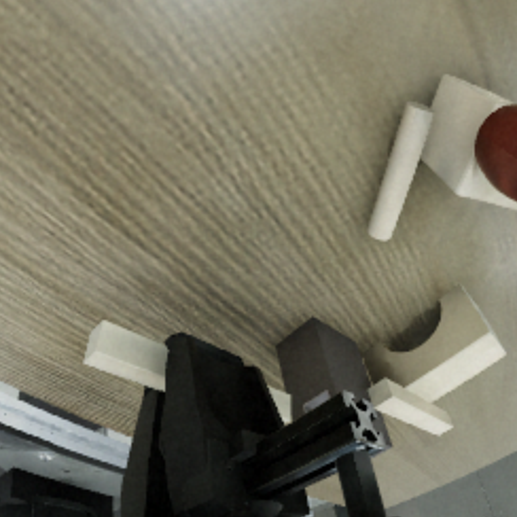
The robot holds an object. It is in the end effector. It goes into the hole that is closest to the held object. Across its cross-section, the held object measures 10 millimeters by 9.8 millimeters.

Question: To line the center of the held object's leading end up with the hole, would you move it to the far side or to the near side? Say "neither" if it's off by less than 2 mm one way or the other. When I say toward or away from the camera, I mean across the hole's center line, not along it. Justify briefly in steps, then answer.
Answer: Leading end at (281, 410), hole at (318, 411)
Gap along the axis ≈ 15.7 mm
Pushed straight in, it lands at (310, 419)
Its miss has a component of 5.6 px to the far side
Scale that way ≈ 1.96 px/mm
Offset = 5.6 / 1.96 = 2.9 mm
Final answer: Near side
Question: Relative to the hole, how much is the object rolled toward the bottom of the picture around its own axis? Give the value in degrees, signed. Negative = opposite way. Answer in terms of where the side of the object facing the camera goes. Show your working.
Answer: Across its leading end, its midline runs from (281, 424) to (281, 397)
Matched to the hole, that would run from (283, 422) to (278, 398)
So it's rolled about 15° toward the bottom of the picture
Final answer: 15
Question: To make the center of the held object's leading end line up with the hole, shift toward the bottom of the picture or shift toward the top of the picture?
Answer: Up
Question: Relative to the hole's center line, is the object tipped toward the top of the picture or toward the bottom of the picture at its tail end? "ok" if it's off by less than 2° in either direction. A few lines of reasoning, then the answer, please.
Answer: Leading end at (281, 410)
50 mm back along its center line: (155, 365)
If it were straight, that would be at (156, 367)
The difference has a component of 1.9 px toward the top of the picture
At about 3.57 px/mm, that's 1.9 / 3.57 = 0.5 mm
Its tail end leans asin(0.5 / 50) = 1° that way, so its leading end points toward the bottom of the picture
Final answer: ok
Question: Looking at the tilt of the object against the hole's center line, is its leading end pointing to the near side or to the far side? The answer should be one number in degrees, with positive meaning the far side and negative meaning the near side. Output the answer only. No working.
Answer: -1
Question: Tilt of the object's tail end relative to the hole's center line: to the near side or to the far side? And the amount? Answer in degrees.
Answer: Far side, 1°
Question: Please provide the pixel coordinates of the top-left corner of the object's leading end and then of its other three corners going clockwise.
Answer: (271, 400), (291, 393), (291, 421), (271, 426)
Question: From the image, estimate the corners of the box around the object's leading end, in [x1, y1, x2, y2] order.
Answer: [271, 393, 291, 426]
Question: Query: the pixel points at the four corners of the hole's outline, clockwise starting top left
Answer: (304, 405), (326, 391), (333, 417), (311, 431)
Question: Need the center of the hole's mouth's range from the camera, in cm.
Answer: 15.0 cm
